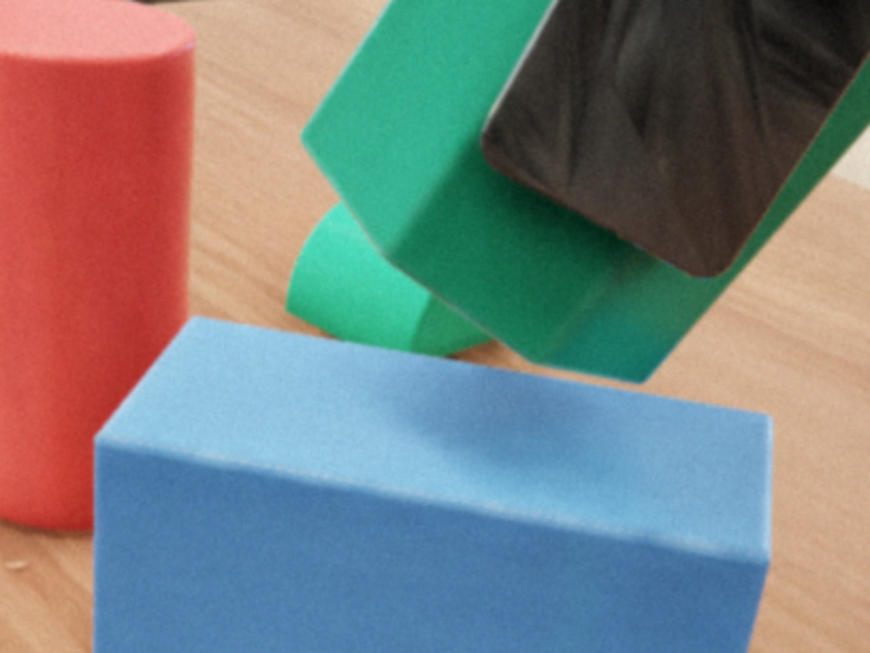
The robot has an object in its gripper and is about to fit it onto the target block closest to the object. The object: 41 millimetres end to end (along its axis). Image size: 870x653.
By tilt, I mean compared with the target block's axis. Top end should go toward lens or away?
away
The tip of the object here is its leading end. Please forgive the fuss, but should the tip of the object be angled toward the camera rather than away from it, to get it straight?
Yes
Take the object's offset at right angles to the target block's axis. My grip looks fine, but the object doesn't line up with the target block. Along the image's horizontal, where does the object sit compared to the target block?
To the right of it.
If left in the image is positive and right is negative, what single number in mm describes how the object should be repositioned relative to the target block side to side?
+0.8 mm
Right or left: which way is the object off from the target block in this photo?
It's off to the right.
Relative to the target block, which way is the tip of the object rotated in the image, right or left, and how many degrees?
Left, 29 degrees
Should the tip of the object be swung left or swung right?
It should be swung right.
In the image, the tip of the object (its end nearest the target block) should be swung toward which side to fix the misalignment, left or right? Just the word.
right
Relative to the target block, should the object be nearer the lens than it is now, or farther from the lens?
Nearer
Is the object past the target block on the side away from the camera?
Yes
